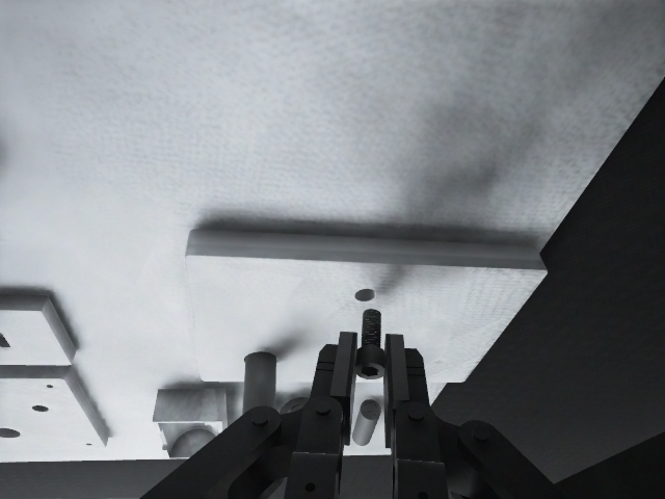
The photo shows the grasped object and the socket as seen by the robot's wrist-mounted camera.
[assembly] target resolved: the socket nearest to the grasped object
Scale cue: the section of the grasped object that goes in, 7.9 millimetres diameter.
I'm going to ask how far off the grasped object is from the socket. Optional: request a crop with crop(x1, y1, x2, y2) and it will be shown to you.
crop(300, 270, 430, 400)
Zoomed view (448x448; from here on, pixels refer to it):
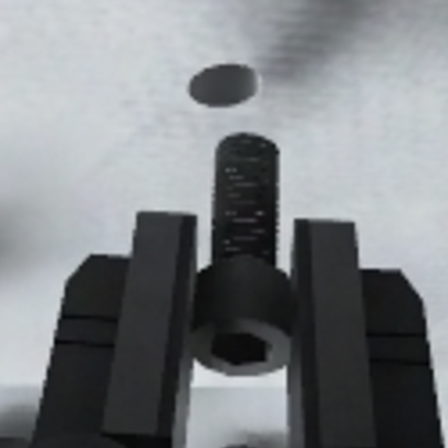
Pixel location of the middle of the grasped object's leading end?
(247, 150)
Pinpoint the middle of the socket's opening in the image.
(224, 86)
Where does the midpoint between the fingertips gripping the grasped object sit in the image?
(241, 320)
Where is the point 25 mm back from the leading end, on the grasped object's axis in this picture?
(241, 327)
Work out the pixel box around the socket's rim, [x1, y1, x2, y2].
[189, 65, 260, 107]
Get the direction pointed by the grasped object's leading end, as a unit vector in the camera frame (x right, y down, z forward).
[0.08, -0.70, 0.71]
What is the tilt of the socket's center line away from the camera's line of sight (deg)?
55 degrees
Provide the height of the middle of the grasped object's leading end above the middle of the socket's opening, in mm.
8.2 mm
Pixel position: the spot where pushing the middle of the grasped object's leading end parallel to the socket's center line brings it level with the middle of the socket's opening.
(239, 95)
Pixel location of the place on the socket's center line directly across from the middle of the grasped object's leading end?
(232, 141)
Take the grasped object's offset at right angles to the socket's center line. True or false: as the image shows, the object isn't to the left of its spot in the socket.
True
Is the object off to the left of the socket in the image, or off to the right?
It's off to the right.
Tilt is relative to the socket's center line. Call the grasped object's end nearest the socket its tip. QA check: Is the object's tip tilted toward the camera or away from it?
The tip is tilted 5° away from the camera.
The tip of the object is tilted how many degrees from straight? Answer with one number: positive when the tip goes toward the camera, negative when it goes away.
-5°
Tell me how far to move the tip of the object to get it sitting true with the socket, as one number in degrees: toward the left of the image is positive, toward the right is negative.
8°
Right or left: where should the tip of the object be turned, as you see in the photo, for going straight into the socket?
left
